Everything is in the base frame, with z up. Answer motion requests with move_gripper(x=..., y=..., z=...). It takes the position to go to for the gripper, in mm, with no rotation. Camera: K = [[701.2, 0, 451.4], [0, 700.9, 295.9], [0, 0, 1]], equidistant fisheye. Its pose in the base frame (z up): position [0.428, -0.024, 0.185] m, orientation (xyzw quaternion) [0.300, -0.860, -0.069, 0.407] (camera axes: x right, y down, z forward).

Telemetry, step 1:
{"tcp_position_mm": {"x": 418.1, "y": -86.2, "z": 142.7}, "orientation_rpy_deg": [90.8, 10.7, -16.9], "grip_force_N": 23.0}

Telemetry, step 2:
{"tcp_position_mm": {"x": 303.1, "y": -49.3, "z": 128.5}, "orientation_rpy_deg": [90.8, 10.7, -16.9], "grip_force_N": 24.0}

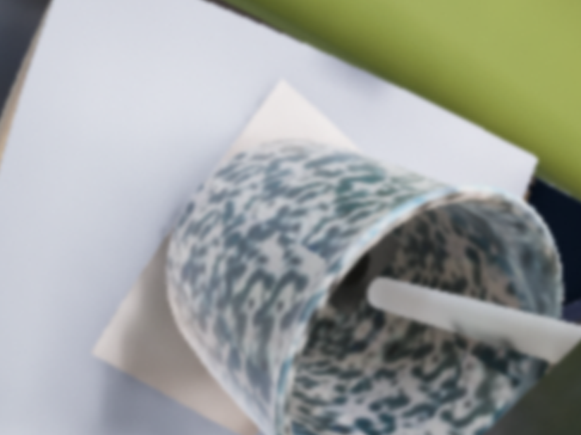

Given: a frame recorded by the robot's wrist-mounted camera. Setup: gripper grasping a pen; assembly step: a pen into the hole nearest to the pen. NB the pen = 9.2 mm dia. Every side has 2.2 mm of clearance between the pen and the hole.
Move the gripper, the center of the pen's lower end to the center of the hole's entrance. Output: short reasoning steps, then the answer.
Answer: Now at {"x": 303.1, "y": -49.3, "z": 128.5}
Move by {"x": 8.1, "y": -1.7, "z": -7.0}
x: 303.1 + 8.1 = 311.2
y: -49.3 - 1.7 = -51.0
z: 128.5 - 7.0 = 121.5
=> move_gripper(x=311.2, y=-51.0, z=121.5)
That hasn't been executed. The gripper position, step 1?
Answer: {"x": 418.1, "y": -86.2, "z": 142.7}
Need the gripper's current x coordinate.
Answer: 303.1
